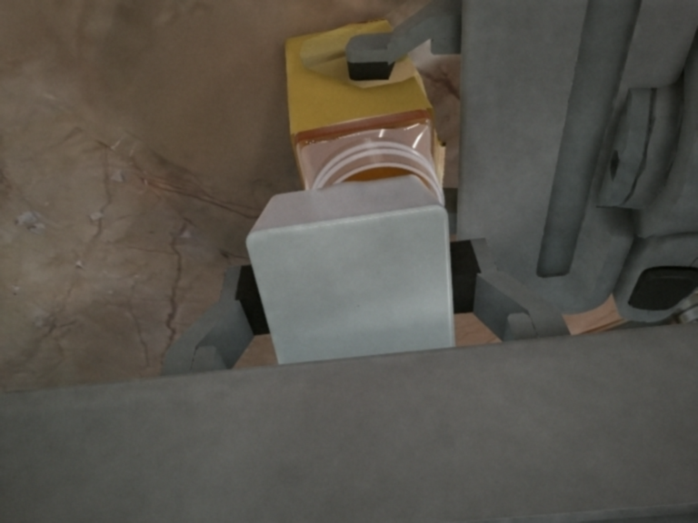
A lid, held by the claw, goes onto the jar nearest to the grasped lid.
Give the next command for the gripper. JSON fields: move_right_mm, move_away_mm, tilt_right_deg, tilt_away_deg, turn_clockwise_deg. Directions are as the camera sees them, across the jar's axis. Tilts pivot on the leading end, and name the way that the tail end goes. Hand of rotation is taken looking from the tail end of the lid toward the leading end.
{"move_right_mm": 11.5, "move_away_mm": -1.9, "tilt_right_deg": 2, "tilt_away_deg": 17, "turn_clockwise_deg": 0}

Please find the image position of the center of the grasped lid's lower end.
[354, 253]

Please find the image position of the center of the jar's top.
[379, 220]

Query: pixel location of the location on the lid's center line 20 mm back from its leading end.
[356, 280]

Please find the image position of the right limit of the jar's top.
[444, 205]

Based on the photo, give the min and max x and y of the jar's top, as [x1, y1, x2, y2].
[314, 163, 443, 267]

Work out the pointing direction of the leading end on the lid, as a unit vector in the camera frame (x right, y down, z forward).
[-0.03, -0.46, 0.89]

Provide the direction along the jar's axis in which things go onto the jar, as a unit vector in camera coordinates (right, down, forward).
[-0.12, -0.68, 0.73]

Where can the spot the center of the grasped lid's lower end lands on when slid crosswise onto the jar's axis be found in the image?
[385, 241]

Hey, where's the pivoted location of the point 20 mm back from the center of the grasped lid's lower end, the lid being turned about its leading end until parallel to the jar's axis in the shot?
[361, 294]

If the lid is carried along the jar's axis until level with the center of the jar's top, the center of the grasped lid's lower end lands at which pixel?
[350, 231]
